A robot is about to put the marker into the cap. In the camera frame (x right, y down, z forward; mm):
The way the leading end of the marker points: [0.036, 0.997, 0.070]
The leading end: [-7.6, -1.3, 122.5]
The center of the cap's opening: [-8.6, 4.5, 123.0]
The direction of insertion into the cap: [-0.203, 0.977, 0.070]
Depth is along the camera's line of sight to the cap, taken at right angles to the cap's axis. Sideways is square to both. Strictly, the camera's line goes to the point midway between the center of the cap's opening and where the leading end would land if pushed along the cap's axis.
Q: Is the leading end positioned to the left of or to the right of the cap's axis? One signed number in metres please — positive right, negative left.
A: -0.0002
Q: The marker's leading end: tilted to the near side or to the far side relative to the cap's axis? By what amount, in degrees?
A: Near side, 1°
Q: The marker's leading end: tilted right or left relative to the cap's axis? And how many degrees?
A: Right, 14°
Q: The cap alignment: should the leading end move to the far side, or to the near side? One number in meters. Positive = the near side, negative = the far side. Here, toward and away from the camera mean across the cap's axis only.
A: -0.0001
